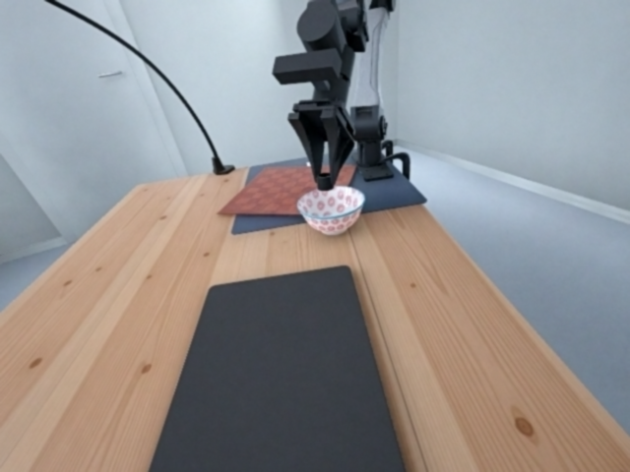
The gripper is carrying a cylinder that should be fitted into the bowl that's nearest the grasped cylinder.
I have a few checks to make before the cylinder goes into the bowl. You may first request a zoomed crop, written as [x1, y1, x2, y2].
[250, 110, 370, 230]
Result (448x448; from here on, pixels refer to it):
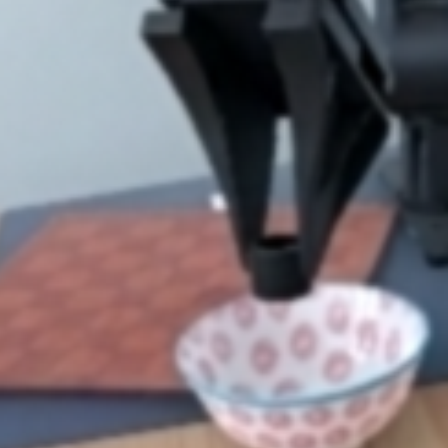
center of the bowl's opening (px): (301, 336)
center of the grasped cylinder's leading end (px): (282, 293)
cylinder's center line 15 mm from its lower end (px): (280, 262)
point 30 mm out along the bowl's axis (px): (294, 278)
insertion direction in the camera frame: [0.14, 0.82, 0.55]
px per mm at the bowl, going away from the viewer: 1.0
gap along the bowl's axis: 21.9 mm
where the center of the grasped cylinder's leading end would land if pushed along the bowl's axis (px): (287, 335)
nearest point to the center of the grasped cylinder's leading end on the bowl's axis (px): (296, 294)

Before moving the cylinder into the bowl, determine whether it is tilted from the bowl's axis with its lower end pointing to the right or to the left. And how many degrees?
left, 4 degrees

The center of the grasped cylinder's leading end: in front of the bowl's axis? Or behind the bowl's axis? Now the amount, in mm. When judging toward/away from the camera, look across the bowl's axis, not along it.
Hard to tell from this view: probably between 2.0 mm in front and 14.0 mm behind. A closer look or another angle would help.

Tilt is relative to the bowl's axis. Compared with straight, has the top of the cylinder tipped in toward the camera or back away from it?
It has tipped 6 degrees back away from the camera.

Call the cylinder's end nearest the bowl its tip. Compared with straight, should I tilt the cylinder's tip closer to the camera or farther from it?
Farther from the camera.

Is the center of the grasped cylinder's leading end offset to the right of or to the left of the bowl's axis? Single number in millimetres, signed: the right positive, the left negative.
-6.5

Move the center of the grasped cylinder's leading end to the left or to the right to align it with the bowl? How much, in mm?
right, 6.5 mm
